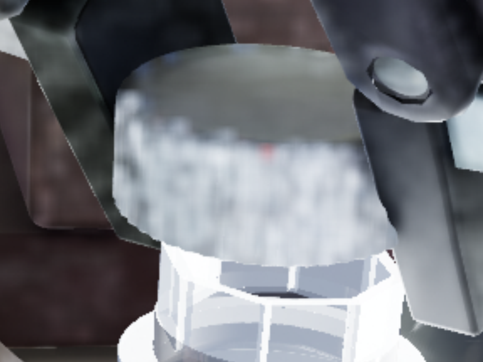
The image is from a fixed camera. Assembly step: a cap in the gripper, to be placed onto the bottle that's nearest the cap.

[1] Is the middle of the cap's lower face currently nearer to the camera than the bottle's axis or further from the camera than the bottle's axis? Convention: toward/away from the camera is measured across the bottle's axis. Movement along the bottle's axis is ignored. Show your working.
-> Leading end at [269, 203], bottle at [283, 259]
Gap along the axis ≈ 6.9 mm
Pushed straight on, it lands at [263, 269]
Its miss has a component of 12.1 px nearer to the camera
Scale that way ≈ 3.71 px/mm
Offset = 12.1 / 3.71 = 3.3 mm
So: Nearer

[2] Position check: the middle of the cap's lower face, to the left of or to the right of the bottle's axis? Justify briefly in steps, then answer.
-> Leading end at [269, 203], bottle at [283, 259]
Gap along the axis ≈ 6.9 mm
Pushed straight on, it lands at [263, 269]
Its miss has a component of 19.2 px to the left
Scale that way ≈ 10.1 px/mm
Offset = 19.2 / 10.1 = 1.9 mm
So: Left

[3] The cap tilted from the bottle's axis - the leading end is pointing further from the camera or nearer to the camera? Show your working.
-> If it were straight, the cap would be seen about 70° from end-on
It's seen about 67° from end-on
Its upper end leans 70 - 67 = 3° nearer to the camera, so its leading end points further from the camera
So: Further

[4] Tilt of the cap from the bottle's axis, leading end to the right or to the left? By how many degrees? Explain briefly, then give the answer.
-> Leading end at [269, 203]
10 mm back along its center line: [275, 104]
If it were straight, that would be at [277, 102]
The difference has a component of 2.6 px to the left
At about 10.66 px/mm, that's 2.6 / 10.66 = 0.2 mm
Its upper end leans asin(0.2 / 10) = 1° that way, so its leading end points to the right
So: Right, 1 degree
